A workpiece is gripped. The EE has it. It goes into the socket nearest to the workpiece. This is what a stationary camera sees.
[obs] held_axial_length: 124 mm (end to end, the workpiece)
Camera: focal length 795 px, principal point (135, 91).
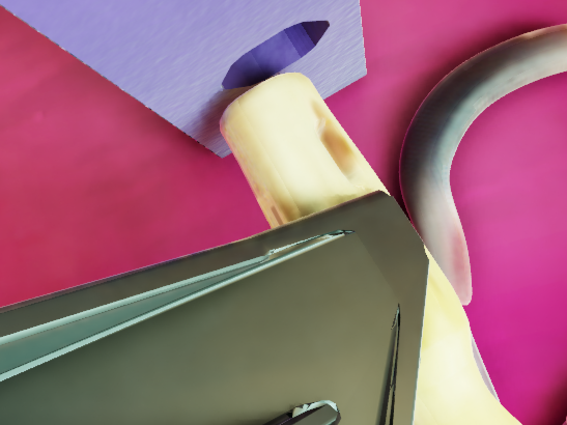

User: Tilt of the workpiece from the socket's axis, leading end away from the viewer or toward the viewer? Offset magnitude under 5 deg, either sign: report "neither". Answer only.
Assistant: neither
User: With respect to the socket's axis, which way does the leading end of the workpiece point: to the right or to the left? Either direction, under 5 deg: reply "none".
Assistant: none
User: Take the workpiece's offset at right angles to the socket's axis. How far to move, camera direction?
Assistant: 4.9 mm toward the camera.
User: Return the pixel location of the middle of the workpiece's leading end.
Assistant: (259, 96)
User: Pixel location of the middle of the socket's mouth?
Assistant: (274, 55)
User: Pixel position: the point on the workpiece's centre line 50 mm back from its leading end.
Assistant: (423, 366)
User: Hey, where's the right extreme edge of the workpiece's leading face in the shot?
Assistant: (302, 70)
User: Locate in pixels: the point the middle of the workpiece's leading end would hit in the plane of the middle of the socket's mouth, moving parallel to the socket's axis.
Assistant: (249, 80)
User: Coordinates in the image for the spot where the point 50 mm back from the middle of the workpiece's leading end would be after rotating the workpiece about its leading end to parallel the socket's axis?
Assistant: (421, 368)
